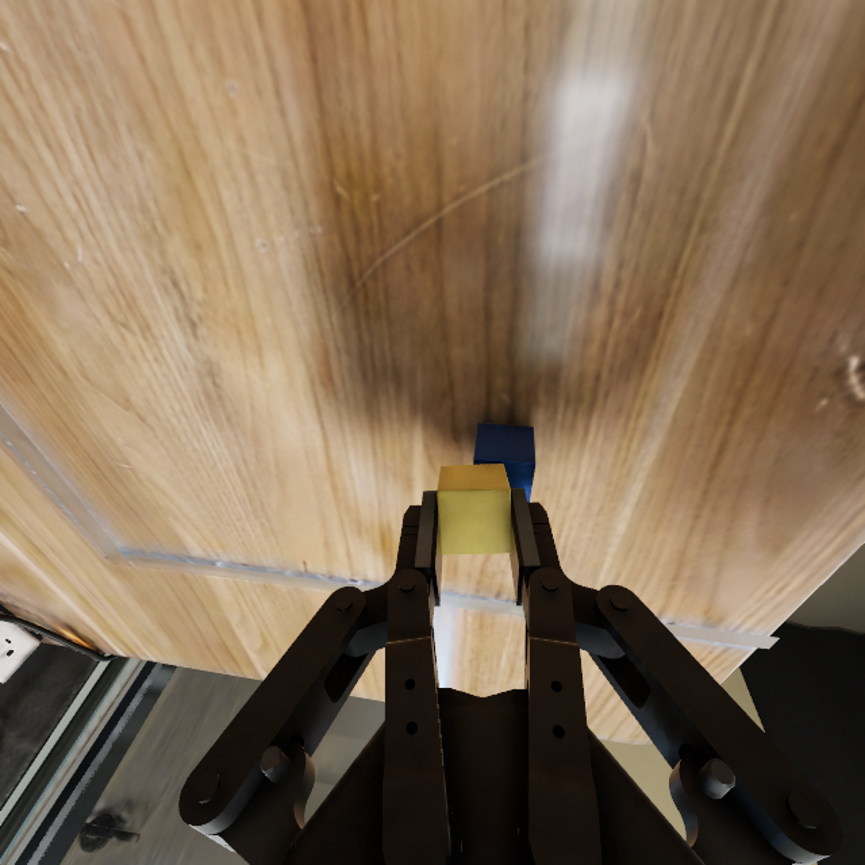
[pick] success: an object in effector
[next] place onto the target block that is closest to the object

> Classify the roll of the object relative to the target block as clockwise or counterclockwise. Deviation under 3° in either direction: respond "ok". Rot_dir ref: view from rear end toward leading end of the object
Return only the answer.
counterclockwise
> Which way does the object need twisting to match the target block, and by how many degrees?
Clockwise, 5°
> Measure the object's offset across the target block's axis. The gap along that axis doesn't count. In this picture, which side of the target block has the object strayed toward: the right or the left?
It has strayed toward the left.
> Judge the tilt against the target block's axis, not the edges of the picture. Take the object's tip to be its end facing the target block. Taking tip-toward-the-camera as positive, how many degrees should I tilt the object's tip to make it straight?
23 degrees
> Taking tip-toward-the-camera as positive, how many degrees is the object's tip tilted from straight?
-23 degrees
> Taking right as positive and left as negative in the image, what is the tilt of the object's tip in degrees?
-5°
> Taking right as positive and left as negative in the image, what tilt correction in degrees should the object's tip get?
5°
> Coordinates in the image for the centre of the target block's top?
(502, 483)
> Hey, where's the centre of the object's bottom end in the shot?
(473, 493)
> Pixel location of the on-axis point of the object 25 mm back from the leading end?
(474, 521)
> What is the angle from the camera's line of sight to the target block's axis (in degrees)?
45°
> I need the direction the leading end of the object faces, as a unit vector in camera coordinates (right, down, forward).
[0.07, -0.27, 0.96]
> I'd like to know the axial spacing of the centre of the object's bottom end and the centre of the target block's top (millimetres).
6.7 mm
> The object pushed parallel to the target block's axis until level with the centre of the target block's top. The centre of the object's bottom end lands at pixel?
(474, 482)
